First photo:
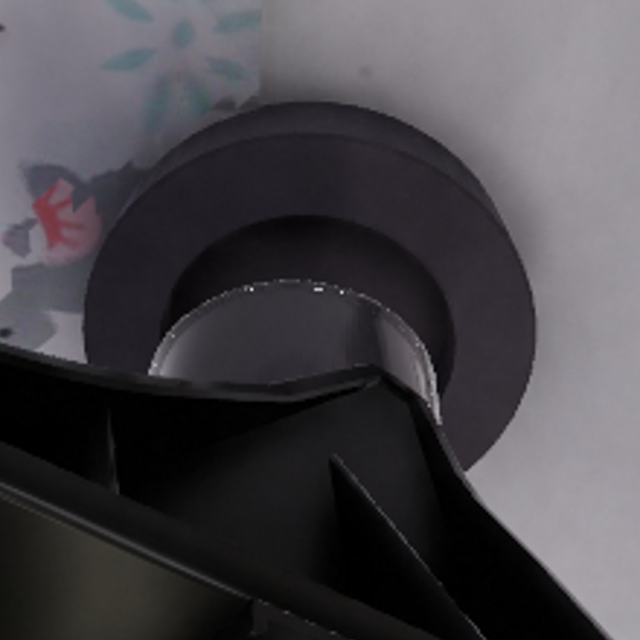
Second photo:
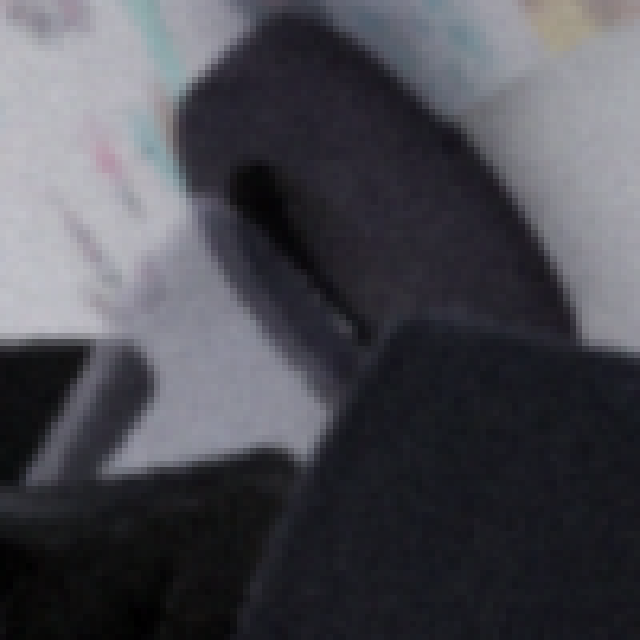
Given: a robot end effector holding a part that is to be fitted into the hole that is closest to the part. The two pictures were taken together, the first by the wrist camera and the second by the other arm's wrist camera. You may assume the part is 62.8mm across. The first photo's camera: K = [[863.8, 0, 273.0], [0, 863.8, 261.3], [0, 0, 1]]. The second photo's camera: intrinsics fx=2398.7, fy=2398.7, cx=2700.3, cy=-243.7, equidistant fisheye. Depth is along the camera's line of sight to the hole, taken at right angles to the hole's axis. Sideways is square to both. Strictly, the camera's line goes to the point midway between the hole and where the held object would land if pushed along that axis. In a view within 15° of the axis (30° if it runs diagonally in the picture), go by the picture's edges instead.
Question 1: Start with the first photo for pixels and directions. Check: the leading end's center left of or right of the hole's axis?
left
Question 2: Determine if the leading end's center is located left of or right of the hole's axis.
left
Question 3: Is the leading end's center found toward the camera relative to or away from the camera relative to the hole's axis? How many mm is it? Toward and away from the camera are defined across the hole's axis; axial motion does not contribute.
7.5 mm away
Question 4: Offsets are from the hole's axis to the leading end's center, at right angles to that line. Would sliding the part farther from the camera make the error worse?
Yes
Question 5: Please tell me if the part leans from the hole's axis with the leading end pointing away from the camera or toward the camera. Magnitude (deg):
7.1° toward
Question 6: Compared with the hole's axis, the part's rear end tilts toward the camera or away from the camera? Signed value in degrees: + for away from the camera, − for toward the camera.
7.1
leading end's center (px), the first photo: [291, 397]
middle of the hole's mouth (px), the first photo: [306, 351]
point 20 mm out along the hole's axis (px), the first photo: [304, 403]
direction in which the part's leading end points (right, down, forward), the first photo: [0.02, -0.54, 0.84]
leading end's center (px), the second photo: [297, 321]
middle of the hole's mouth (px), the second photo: [338, 302]
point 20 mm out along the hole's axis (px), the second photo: [279, 369]
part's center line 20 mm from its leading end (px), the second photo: [239, 393]
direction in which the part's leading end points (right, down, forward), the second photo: [0.10, -0.56, 0.82]
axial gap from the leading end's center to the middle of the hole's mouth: 7.1 mm
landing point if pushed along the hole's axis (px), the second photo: [318, 298]
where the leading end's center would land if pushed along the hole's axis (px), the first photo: [292, 379]
